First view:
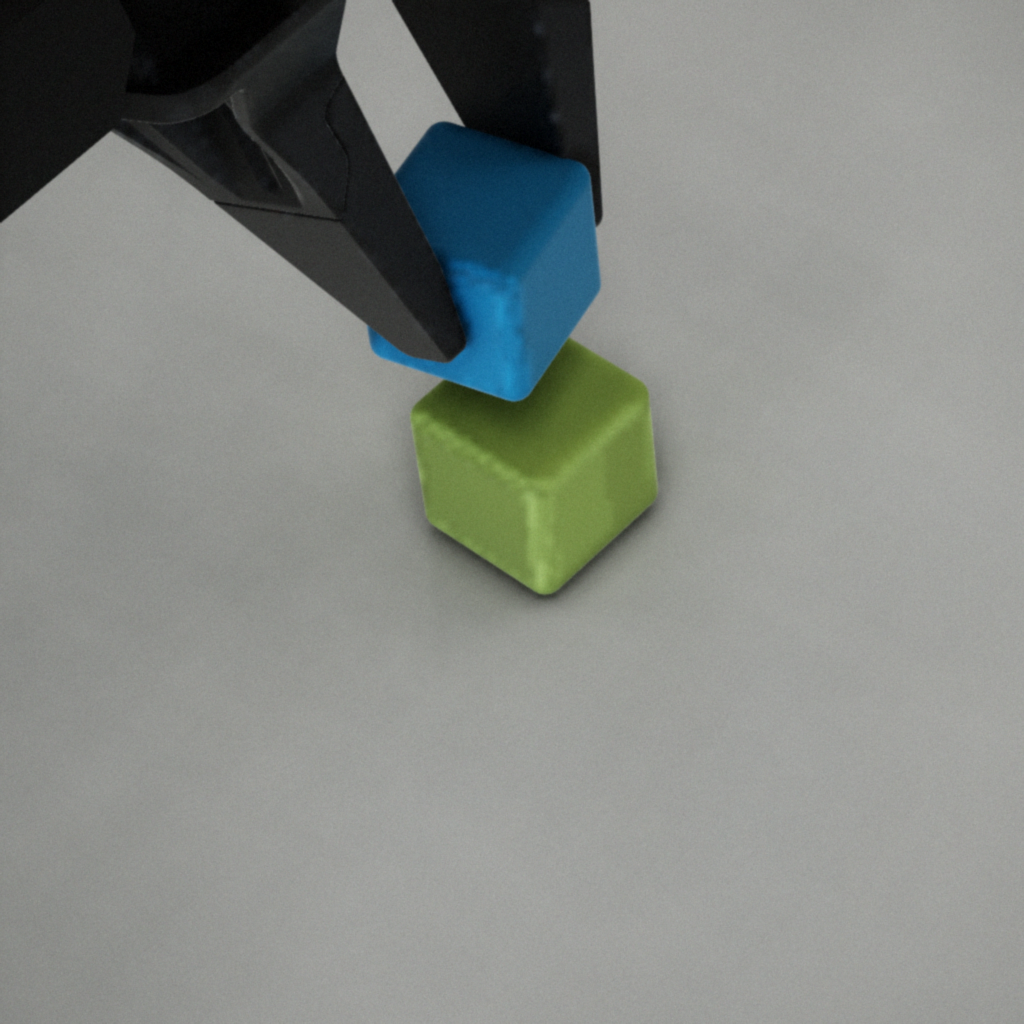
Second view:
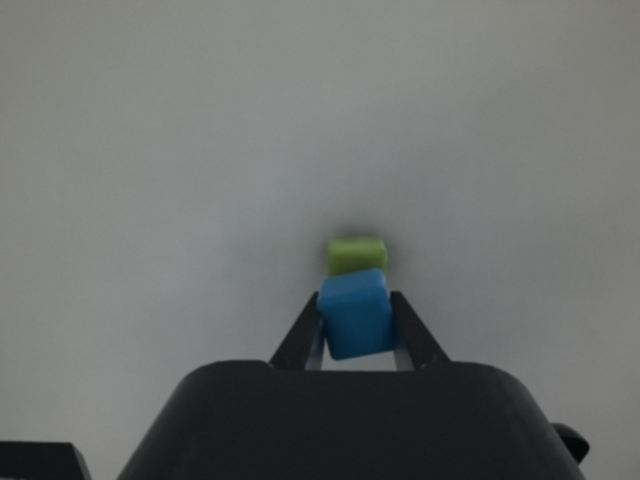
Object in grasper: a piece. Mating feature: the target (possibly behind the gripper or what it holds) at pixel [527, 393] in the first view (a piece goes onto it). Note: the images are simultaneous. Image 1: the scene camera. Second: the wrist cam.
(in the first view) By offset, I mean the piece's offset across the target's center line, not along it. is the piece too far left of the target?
yes
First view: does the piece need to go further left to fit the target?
no
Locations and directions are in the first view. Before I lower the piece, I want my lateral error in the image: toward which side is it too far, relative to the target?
The left.
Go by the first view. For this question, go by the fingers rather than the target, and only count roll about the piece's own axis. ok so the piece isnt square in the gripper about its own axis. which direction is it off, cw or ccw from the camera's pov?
ccw
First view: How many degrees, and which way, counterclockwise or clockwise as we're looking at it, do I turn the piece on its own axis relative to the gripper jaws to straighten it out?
12 degrees clockwise
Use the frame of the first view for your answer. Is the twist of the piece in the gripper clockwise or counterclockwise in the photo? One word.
counterclockwise
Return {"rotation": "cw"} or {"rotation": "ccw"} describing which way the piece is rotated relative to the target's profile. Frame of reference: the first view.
{"rotation": "ccw"}
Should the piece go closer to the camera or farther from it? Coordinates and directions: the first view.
Closer
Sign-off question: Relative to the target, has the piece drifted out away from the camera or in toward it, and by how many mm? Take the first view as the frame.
Out away from the camera, 4.6 mm
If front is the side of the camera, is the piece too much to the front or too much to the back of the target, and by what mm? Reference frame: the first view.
Too much to the back, 4.6 mm.
